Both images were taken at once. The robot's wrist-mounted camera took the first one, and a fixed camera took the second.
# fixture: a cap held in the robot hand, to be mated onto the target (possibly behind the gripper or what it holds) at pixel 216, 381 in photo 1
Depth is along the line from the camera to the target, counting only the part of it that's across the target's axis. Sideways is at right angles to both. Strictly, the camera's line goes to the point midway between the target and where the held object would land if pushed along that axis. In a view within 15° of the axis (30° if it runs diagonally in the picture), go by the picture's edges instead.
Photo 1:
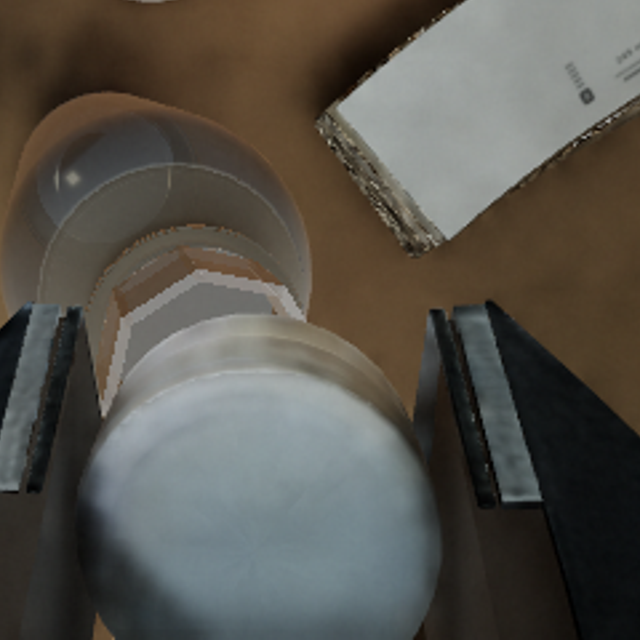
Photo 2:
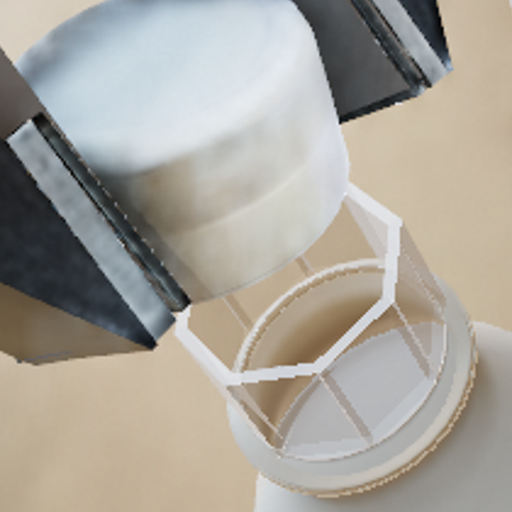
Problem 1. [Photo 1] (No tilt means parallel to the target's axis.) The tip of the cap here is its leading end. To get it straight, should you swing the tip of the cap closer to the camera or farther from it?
closer
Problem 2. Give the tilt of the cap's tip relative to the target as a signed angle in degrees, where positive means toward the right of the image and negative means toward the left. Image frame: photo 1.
+12°
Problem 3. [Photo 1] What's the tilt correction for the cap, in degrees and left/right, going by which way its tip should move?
12° left
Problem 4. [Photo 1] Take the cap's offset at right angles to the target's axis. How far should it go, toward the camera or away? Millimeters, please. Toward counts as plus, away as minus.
+5 mm
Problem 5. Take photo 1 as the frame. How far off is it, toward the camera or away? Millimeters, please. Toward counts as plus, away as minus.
-5 mm
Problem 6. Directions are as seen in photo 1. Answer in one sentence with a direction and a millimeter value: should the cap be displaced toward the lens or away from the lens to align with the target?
It should be displaced 5 mm toward the lens.
